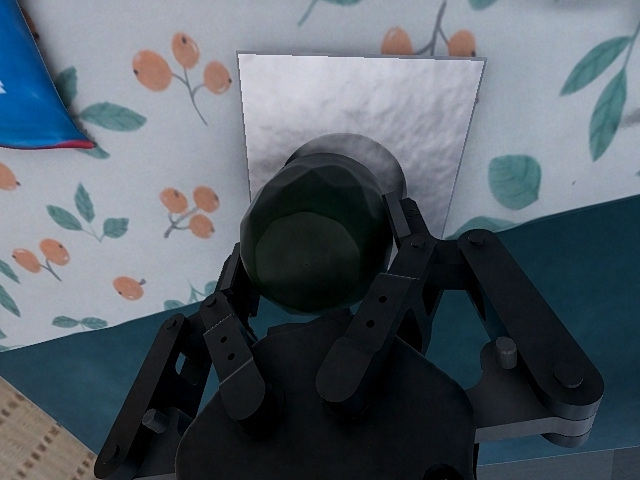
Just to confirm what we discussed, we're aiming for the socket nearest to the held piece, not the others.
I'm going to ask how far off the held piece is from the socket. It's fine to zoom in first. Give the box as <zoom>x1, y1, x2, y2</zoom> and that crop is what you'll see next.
<zoom>190, 70, 450, 330</zoom>
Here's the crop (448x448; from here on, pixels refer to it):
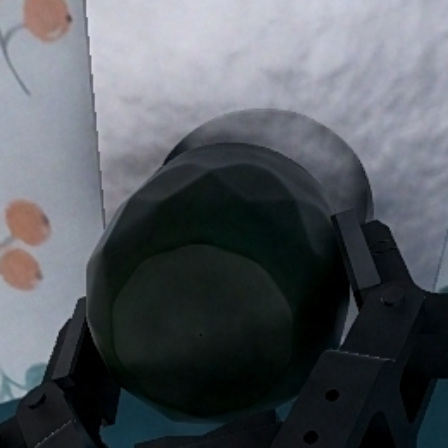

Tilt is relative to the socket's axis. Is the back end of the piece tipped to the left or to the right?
left

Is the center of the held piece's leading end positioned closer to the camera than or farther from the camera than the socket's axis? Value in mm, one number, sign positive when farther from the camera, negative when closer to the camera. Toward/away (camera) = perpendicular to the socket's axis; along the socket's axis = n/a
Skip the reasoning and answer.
9

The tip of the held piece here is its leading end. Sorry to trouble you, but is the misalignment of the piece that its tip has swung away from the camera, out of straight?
Yes

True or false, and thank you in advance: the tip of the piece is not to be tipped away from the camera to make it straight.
True
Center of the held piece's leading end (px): (231, 256)
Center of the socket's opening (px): (260, 223)
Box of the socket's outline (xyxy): [150, 108, 373, 317]
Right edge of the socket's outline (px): (372, 225)
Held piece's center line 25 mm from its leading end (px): (223, 277)
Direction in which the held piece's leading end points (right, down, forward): [0.12, -0.34, 0.93]
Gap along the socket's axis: 9 mm
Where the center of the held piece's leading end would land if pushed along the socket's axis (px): (232, 244)
